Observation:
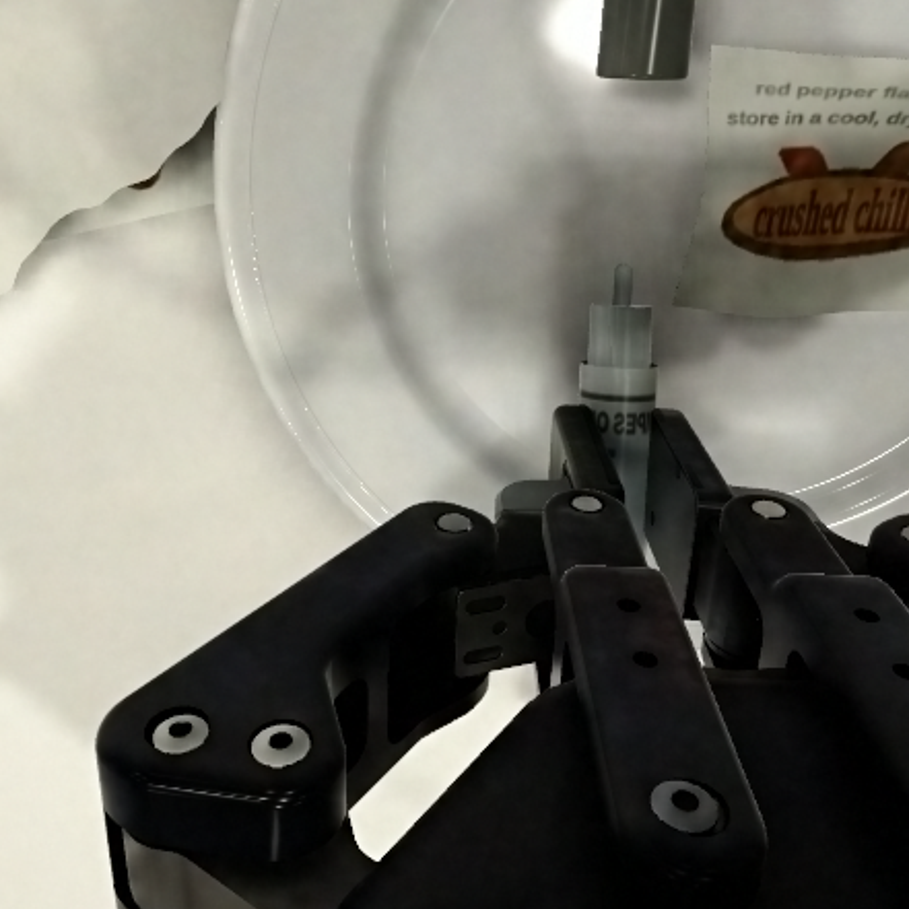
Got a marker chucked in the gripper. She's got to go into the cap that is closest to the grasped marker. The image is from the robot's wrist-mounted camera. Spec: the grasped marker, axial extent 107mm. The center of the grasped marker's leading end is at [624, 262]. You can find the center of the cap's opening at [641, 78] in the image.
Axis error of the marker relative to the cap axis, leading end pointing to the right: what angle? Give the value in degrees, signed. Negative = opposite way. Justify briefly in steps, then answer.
Leading end at [624, 262]
30 mm back along its center line: [615, 424]
If it were straight, that would be at [609, 414]
The difference has a component of 6.4 px to the right
At about 5.38 px/mm, that's 6.4 / 5.38 = 1.2 mm
Its rear end leans asin(1.2 / 30) = 2° that way, so its leading end points to the left
Answer: -2

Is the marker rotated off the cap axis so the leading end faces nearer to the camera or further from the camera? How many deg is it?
13° further
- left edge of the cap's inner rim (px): [604, 77]
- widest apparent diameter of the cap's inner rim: 73 px
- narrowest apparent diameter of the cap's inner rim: 3 px
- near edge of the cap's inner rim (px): [641, 79]
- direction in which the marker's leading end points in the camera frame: [0.02, -0.99, -0.13]
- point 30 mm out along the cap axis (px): [624, 254]
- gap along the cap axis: 32.1 mm
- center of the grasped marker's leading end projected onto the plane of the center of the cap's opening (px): [641, 77]
